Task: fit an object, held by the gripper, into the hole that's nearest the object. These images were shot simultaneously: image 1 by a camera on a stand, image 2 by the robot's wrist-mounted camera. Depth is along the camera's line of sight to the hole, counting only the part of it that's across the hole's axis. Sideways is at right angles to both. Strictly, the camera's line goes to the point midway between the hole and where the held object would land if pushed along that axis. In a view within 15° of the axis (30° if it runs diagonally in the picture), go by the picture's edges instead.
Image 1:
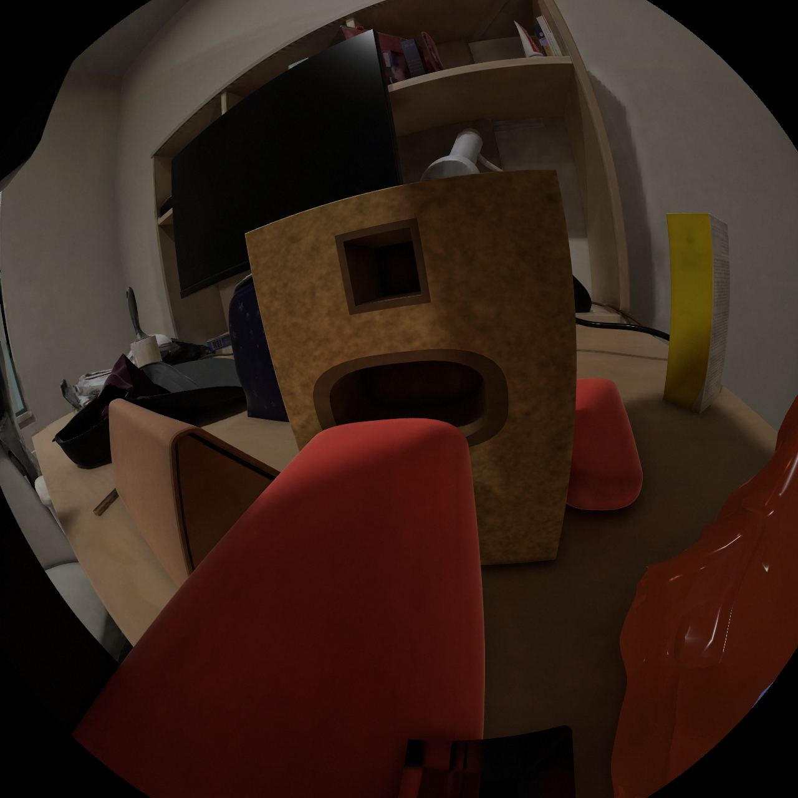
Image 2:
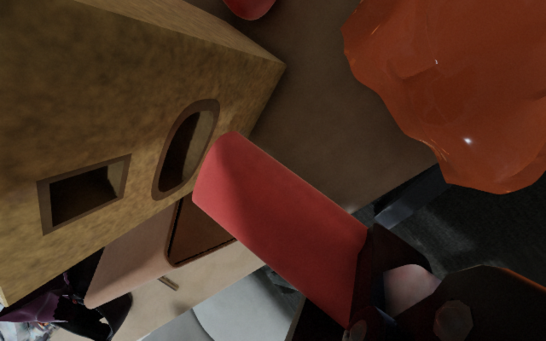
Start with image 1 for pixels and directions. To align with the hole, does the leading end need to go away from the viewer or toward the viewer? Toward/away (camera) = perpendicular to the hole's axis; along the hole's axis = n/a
Toward
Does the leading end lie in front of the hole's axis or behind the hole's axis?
Behind
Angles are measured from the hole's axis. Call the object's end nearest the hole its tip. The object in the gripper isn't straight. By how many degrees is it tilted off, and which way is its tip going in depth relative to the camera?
6°, tip away from the camera
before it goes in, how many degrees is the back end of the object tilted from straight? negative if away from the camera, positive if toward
+6°
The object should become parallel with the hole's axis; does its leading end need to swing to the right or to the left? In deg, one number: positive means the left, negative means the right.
-1
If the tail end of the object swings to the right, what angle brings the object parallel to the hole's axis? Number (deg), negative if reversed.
-1
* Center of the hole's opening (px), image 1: [405, 406]
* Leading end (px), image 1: [385, 462]
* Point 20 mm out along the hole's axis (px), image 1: [388, 445]
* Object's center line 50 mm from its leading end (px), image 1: [313, 645]
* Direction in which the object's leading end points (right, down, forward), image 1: [0.14, -0.30, 0.94]
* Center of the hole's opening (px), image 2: [186, 154]
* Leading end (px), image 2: [215, 168]
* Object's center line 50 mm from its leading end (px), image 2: [303, 238]
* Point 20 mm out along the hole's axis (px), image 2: [223, 184]
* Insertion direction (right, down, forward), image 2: [-0.79, -0.61, 0.08]
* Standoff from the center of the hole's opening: 10 mm
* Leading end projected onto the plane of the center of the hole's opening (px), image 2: [199, 156]
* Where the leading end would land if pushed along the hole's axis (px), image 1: [393, 442]
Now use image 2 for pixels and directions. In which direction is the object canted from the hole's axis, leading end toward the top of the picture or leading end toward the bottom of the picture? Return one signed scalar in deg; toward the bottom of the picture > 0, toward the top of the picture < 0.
0
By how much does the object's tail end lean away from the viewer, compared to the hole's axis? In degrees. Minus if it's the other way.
-6
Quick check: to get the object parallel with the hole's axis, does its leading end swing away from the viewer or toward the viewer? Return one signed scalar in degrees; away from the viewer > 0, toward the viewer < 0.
-6
